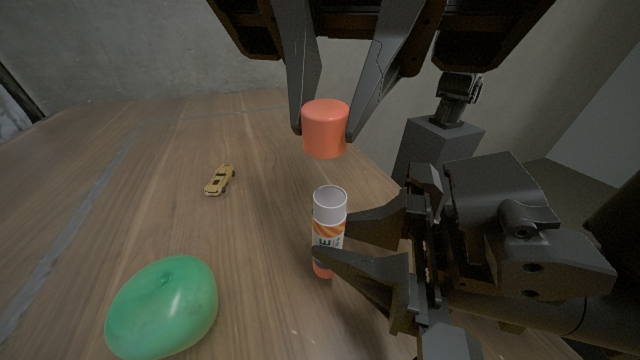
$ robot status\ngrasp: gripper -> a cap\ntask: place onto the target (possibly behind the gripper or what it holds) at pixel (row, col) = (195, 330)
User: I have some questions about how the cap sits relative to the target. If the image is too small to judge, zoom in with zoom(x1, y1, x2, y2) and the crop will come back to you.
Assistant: zoom(240, 70, 400, 230)
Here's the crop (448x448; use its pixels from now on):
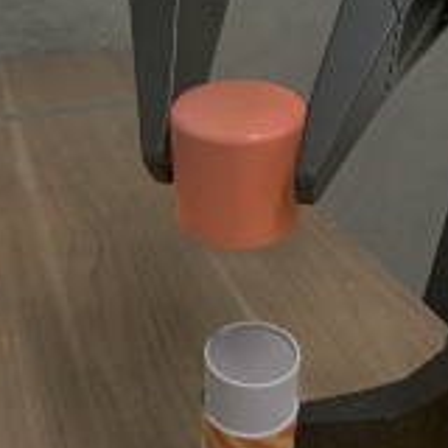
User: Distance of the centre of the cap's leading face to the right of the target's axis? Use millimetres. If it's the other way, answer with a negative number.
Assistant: -4.8
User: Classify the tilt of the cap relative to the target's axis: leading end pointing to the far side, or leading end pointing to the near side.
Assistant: Far side
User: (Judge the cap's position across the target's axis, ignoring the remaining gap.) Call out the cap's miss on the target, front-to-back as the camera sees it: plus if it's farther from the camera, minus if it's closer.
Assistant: +5.6 mm
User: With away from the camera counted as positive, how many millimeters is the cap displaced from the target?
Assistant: 5.6 mm
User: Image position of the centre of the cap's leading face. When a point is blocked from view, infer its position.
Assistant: (238, 212)
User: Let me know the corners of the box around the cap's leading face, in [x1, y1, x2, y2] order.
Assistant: [177, 180, 298, 250]
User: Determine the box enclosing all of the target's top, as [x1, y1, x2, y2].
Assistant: [204, 321, 300, 386]
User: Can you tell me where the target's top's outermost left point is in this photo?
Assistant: (204, 349)
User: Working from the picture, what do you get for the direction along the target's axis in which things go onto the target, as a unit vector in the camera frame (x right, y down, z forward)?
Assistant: [-0.01, 0.79, 0.62]
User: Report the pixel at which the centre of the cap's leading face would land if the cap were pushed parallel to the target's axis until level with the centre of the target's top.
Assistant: (234, 336)
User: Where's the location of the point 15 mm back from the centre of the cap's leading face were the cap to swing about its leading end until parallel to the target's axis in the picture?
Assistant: (239, 148)
